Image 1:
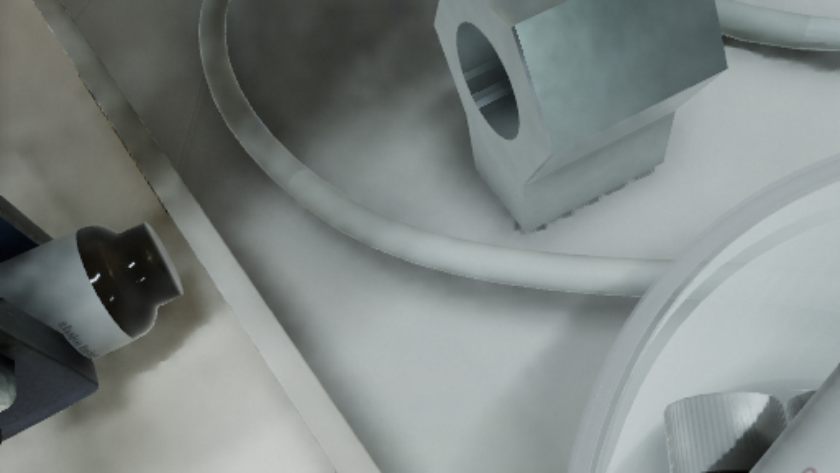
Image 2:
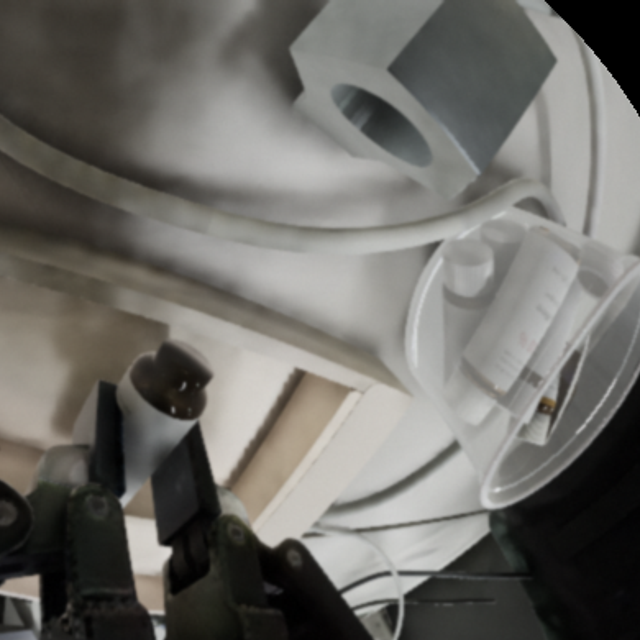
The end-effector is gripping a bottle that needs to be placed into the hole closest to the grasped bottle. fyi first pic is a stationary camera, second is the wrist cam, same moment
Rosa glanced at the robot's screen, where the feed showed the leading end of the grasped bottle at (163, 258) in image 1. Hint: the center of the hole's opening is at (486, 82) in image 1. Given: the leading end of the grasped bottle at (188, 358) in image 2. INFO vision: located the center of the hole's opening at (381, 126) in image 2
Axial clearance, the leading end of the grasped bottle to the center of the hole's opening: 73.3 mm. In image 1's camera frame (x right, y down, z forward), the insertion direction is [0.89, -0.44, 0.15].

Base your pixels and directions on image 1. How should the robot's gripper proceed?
Move the bottle 0.004 m toward the top of the picture and 0.004 m toward the viewer. Then slide it straight in.
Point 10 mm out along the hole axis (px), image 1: (443, 102)
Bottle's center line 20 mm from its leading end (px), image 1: (64, 304)
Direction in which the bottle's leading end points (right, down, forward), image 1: [0.88, -0.43, 0.17]
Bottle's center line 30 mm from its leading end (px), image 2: (136, 432)
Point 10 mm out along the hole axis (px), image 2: (355, 158)
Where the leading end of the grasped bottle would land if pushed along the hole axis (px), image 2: (368, 126)
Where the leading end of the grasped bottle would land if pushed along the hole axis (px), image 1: (488, 104)
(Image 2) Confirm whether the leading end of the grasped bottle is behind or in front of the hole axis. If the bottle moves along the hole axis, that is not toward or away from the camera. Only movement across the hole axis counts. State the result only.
Behind
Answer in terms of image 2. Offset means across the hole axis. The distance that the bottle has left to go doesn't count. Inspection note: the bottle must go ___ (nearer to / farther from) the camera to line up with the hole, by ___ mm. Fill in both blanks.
Nearer to, 6 mm
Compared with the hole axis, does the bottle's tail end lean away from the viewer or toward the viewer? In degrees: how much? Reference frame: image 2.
Toward, 1°
